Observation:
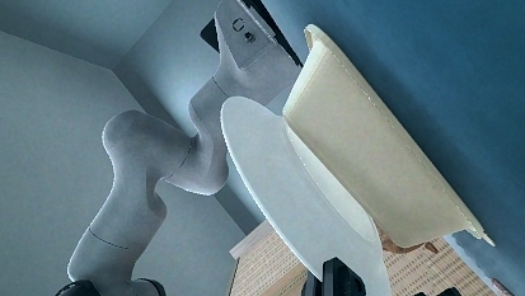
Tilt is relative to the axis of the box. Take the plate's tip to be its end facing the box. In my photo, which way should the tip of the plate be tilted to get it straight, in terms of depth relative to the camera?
Away from the camera
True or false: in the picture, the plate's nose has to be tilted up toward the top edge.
True
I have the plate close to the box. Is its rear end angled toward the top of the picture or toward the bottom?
Top
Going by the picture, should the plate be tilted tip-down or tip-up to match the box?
tip-up
